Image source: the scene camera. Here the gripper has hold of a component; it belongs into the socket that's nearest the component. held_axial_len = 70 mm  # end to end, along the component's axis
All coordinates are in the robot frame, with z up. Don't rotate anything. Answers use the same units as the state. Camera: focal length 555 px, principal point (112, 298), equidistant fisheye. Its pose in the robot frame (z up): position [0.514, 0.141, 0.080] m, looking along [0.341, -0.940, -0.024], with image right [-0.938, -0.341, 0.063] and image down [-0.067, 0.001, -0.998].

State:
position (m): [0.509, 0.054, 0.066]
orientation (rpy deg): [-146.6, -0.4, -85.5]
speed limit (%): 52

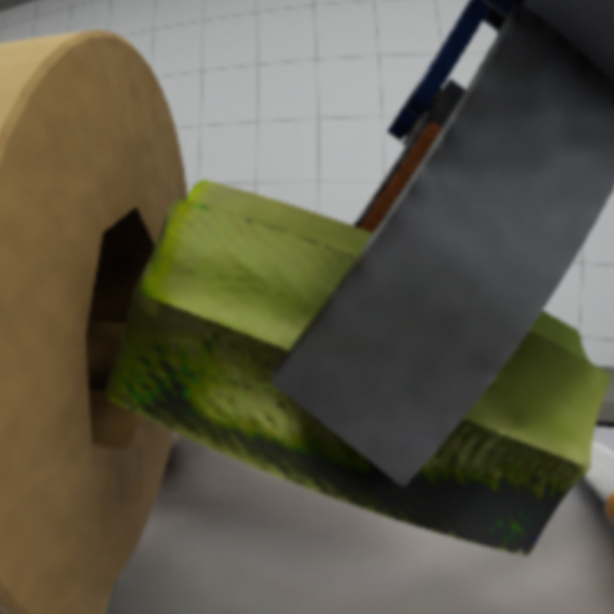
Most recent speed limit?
52%
